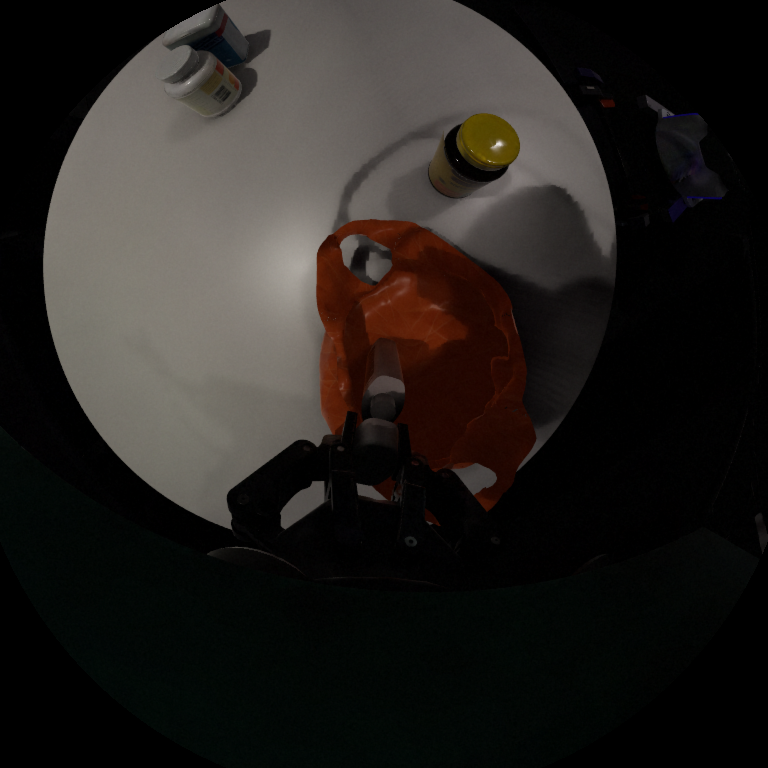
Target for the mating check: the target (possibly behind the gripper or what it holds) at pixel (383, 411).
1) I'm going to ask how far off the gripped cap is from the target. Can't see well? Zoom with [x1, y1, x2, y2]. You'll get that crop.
[320, 380, 440, 500]
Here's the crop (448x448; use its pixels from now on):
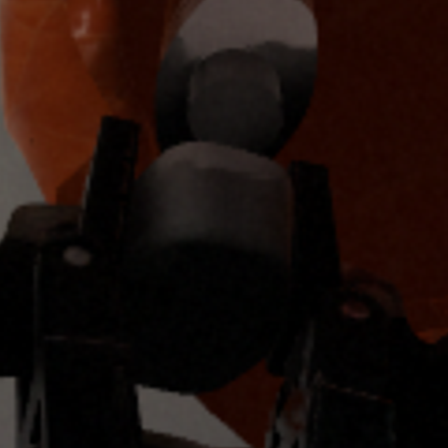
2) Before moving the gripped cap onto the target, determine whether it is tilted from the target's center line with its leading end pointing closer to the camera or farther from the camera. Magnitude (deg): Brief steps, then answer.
If it were straight, the gripped cap would be seen about 38° from end-on
It's seen about 50° from end-on
Its tail end leans 50 - 38 = 12° farther from the camera, so its leading end points closer to the camera
Answer: Closer, 12°
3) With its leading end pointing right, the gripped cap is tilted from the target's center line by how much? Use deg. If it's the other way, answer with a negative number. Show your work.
Leading end at (199, 231)
20 mm back along its center line: (191, 322)
If it were straight, that would be at (197, 305)
The difference has a component of 7.0 px left
At about 6.07 px/mm, that's 7.0 / 6.07 = 1.2 mm
Its tail end leans asin(1.2 / 20) = 3° that way, so its leading end points right
Answer: +3
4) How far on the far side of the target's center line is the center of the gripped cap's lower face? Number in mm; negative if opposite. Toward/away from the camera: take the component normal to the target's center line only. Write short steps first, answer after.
Leading end at (199, 231), target at (235, 119)
Gap along the axis ≈ 21.0 mm
Pushed straight on, it lands at (201, 165)
Its miss has a component of 47.0 px farther from the camera
Scale that way ≈ 4.36 px/mm
Offset = 47.0 / 4.36 = 10.8 mm
Answer: +10.8
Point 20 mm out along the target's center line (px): (236, 179)
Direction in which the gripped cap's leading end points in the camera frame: [0.05, -0.62, 0.79]
